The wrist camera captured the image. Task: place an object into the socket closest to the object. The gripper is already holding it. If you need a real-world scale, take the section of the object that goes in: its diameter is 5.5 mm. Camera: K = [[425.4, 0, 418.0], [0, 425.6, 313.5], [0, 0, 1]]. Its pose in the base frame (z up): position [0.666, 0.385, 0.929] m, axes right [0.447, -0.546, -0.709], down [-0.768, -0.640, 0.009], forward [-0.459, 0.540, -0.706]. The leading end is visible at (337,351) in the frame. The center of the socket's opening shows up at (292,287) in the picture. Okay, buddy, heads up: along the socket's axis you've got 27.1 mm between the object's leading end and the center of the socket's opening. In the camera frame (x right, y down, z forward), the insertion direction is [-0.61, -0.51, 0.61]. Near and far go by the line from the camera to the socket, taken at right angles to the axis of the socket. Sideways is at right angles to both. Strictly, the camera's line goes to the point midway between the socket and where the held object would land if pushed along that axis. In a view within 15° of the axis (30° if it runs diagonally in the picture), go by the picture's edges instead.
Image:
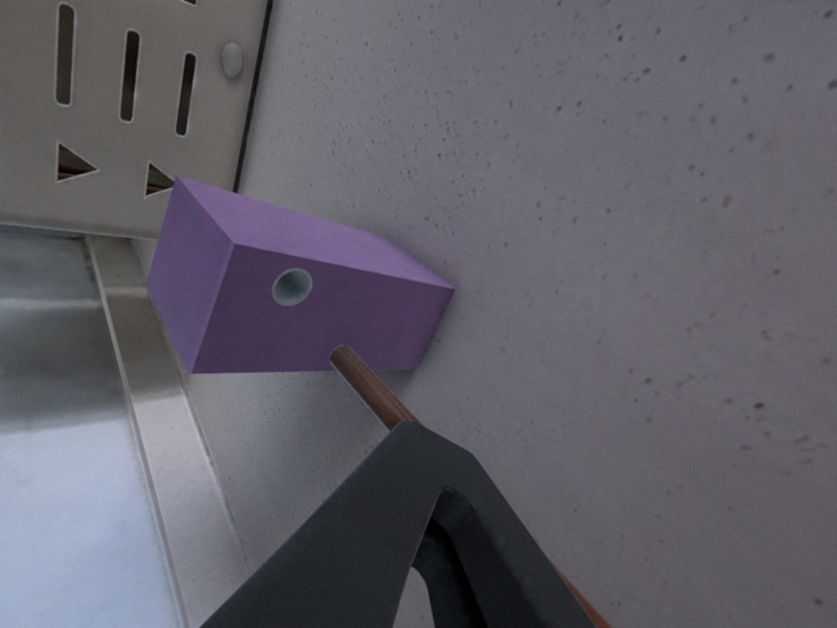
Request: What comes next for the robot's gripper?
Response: Swing the object's back end 14 degrees toward the camera, pivoting on its leading end. Move the object 2.1 mm right and 2.3 mm away from the camera. Then guide it straight in.
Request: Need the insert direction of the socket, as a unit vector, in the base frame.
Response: [-0.16, 0.99, 0.00]
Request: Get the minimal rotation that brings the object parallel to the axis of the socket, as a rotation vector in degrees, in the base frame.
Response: [-11, -2, 9]
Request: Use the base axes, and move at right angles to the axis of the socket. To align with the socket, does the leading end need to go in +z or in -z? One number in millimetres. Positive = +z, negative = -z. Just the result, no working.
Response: -3.1
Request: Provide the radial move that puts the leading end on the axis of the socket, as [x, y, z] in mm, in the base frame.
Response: [0.1, 0.0, -3.1]
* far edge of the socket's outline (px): (302,298)
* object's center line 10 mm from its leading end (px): (369,387)
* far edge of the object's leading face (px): (341,355)
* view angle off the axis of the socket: 38 degrees
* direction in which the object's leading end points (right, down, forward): [-0.67, -0.63, 0.40]
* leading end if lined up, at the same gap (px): (350,350)
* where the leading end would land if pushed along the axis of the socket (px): (280,287)
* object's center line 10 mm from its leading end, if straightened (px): (364,382)
